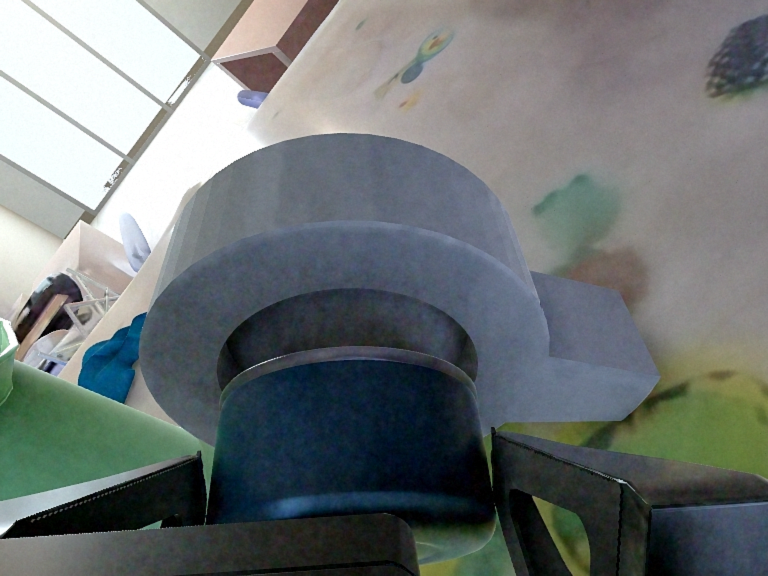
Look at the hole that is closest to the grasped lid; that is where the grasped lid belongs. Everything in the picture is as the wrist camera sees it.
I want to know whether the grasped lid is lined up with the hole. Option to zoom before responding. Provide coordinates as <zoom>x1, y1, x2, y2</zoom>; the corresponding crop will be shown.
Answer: <zoom>90, 130, 520, 560</zoom>
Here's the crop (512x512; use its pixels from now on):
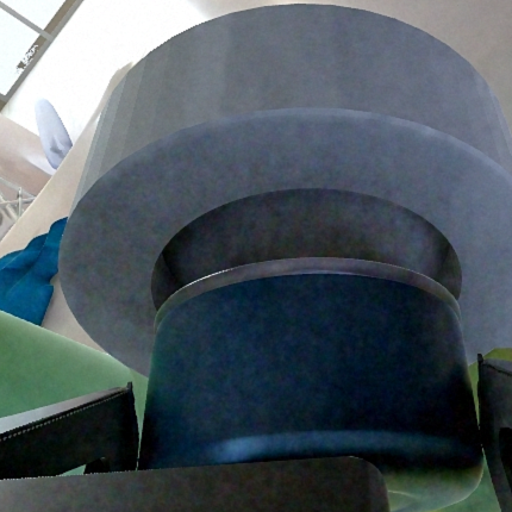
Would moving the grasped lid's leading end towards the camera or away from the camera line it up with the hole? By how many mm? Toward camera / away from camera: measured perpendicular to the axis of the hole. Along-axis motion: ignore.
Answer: 1 mm away
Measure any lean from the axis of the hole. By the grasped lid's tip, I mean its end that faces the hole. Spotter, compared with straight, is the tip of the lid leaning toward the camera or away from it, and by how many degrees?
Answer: Toward the camera, 12°
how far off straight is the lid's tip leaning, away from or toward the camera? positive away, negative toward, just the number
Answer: -12°
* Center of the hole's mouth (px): (309, 297)
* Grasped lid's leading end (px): (309, 324)
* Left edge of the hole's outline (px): (153, 301)
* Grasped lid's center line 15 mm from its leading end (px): (311, 387)
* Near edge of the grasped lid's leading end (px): (308, 255)
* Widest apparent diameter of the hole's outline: 310 px
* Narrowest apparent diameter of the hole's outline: 187 px
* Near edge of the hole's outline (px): (306, 188)
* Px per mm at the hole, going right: 4.1
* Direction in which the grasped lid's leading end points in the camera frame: [-0.05, -0.84, 0.55]
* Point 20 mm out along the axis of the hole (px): (310, 369)
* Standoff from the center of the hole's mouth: 8 mm
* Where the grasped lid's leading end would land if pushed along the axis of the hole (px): (309, 295)
